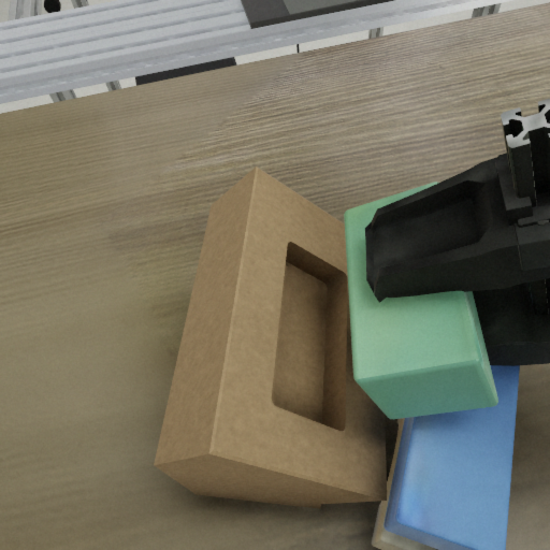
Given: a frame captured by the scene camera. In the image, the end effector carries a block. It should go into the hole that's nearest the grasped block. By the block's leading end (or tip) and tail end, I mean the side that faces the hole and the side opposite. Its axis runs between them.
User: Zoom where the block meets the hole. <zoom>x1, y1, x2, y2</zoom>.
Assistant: <zoom>160, 140, 490, 470</zoom>
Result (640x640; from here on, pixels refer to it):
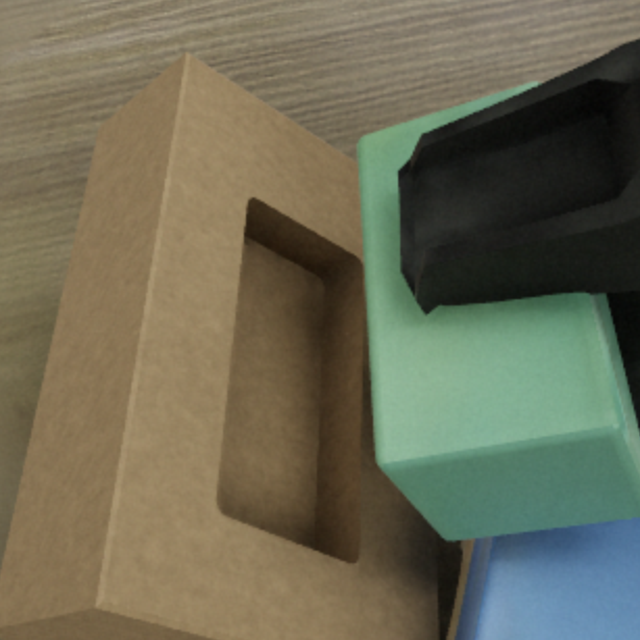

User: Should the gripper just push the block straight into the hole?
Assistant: Not yet. Swing the block's tail end 10 degrees toward the top of the picture and 21 degrees to the near side, pivoting on its leading end. Then guide it straight in.
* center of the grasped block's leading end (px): (396, 329)
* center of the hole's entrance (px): (300, 370)
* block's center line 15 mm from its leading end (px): (492, 308)
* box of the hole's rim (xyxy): [214, 193, 364, 566]
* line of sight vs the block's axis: 75 degrees
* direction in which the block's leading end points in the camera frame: [-0.88, 0.25, 0.40]
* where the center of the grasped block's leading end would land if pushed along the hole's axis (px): (300, 369)
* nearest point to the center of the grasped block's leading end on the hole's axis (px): (396, 330)
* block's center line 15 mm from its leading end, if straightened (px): (475, 297)
